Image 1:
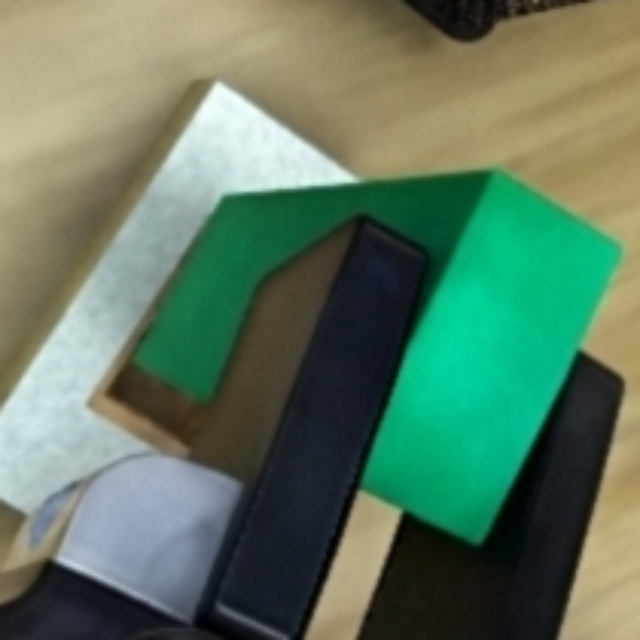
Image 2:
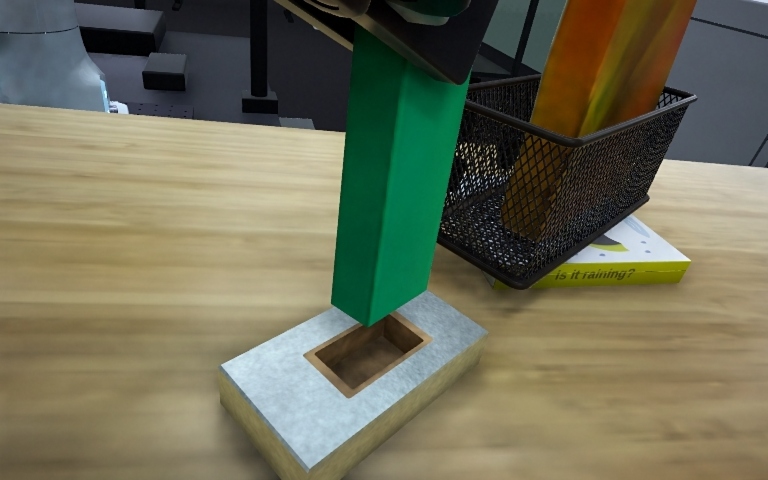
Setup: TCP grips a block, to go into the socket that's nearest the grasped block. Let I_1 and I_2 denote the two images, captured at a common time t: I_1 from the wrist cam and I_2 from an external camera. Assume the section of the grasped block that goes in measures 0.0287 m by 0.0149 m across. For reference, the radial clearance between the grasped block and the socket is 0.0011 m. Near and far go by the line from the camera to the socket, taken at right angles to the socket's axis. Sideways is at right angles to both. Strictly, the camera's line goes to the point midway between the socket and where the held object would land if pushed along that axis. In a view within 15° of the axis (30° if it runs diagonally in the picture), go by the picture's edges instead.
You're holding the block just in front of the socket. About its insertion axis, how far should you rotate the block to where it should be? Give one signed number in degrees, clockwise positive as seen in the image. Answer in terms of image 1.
+4°
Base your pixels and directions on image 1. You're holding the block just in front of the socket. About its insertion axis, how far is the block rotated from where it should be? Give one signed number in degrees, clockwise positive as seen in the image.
-4°
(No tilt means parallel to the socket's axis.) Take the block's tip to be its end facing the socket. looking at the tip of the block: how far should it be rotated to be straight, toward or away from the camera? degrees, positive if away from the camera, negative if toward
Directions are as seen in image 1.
-3°
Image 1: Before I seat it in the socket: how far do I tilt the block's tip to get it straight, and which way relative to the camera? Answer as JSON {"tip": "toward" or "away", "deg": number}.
{"tip": "toward", "deg": 3}
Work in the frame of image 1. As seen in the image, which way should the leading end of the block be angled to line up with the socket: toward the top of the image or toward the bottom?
top
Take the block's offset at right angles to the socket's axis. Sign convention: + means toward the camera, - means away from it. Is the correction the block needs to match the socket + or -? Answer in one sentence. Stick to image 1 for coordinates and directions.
The correction is -.
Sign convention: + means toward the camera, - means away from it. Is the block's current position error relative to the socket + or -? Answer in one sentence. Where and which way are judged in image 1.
The error is +.
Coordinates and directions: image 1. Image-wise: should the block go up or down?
Down
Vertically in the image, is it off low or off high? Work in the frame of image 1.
High
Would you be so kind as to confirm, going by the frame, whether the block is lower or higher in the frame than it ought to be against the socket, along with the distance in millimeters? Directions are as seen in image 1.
Higher, 7.2 mm
